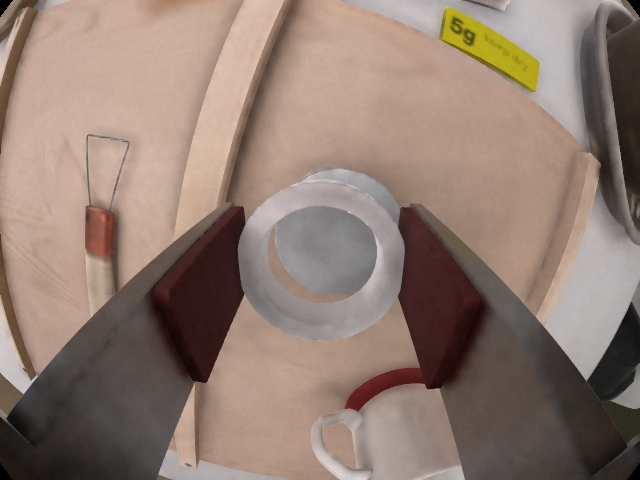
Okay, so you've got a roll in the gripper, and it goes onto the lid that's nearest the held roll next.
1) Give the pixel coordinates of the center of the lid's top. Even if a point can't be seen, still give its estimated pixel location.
(341, 237)
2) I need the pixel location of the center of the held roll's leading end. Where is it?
(321, 254)
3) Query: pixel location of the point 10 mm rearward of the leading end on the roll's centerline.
(321, 266)
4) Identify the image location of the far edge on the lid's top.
(357, 293)
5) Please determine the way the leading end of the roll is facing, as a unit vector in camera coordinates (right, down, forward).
[0.03, -0.28, 0.96]
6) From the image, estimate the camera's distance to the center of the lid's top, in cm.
9.9 cm
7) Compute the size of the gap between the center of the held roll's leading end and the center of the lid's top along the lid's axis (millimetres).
17.6 mm
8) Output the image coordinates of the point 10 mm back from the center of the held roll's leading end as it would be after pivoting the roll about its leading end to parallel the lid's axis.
(323, 266)
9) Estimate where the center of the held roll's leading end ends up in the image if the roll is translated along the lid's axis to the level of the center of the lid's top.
(319, 238)
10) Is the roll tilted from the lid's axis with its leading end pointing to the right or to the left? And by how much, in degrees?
right, 4 degrees
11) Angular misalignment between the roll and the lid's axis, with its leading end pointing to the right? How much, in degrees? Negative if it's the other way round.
4
